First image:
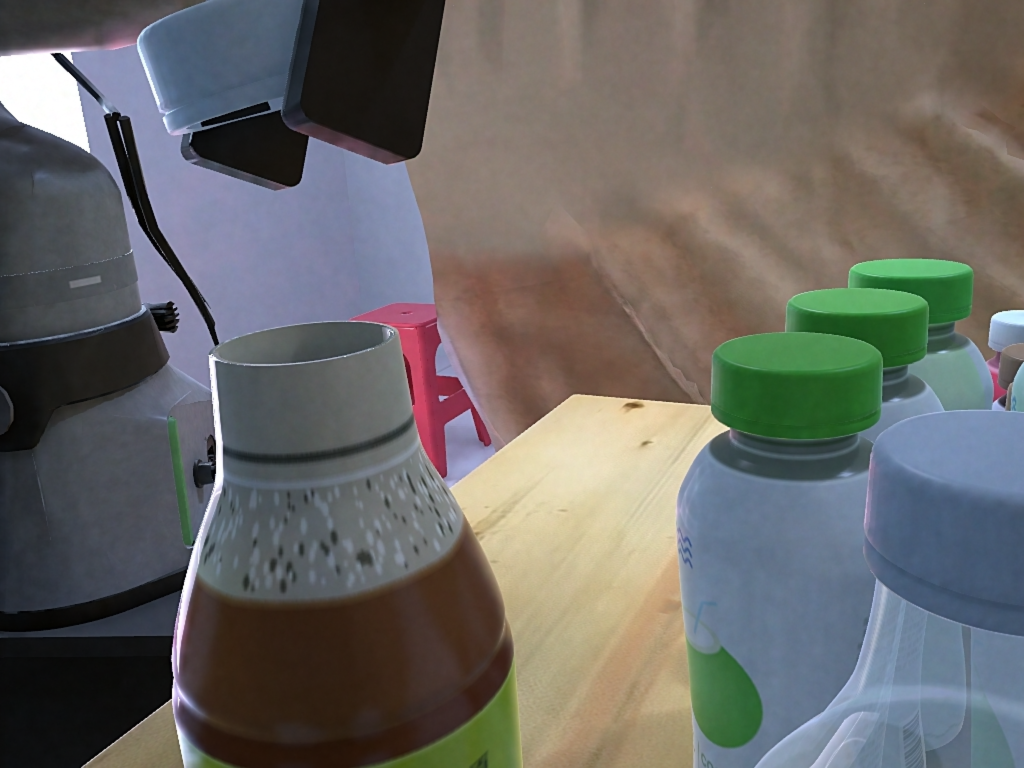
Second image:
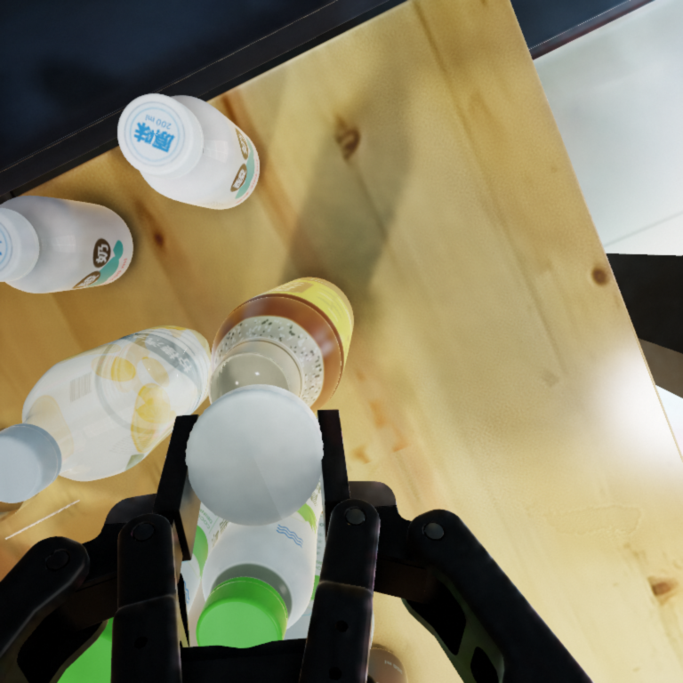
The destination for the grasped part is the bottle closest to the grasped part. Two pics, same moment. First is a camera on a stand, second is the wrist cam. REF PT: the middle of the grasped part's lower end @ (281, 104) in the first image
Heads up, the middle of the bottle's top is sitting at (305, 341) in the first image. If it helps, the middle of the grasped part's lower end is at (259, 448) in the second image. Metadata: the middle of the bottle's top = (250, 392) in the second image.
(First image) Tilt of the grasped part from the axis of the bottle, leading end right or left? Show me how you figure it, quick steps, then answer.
Leading end at (281, 104)
10 mm back along its center line: (260, 44)
If it were straight, that would be at (273, 42)
The difference has a component of 12.6 px left
At about 6.04 px/mm, that's 12.6 / 6.04 = 2.1 mm
Its back end leans asin(2.1 / 10) = 12° that way, so its leading end points right
=> Right
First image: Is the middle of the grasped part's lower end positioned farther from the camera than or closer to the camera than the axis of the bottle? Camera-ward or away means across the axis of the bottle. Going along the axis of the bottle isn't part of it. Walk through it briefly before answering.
The first image: leading end at (281, 104), bottle at (305, 341)
The second image: leading end at (259, 448), bottle at (250, 392)
Let g be the gap along the axis, d the offset away from the first image's camera, and s the offset to the right in the first image
s ≈ 1.2 mm
In the first image it looks 41.3 mm out along the axis: 0.98 g + 0.22 d = 41.3
In the second image it looks 13.0 mm across the axis (right is positive): 0.97 d + 0.26 s = 13.0
Solving: g = 39.2 mm, d = 13.1 mm
=> Farther
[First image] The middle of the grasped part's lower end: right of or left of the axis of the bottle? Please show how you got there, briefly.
Leading end at (281, 104), bottle at (305, 341)
Gap along the axis ≈ 39.4 mm
Pushed straight on, it lands at (310, 325)
Its miss has a component of 6.8 px right
Scale that way ≈ 5.71 px/mm
Offset = 6.8 / 5.71 = 1.2 mm
=> Right
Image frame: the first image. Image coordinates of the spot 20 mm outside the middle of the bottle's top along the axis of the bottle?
(289, 224)
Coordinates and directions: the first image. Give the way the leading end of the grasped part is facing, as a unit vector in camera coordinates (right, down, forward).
[0.27, 0.91, 0.30]
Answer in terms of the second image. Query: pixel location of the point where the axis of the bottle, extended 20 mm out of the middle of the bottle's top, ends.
(237, 407)
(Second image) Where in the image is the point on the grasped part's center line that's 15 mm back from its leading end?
(254, 457)
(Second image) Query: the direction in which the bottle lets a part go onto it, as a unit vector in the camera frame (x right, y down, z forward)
[0.06, -0.17, 0.98]
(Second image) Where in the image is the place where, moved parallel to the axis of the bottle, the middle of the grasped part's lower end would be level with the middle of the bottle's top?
(281, 410)
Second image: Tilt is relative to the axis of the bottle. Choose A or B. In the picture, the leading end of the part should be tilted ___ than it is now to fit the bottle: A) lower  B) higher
B
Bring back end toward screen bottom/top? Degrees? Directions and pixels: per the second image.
Toward screen bottom, 10°
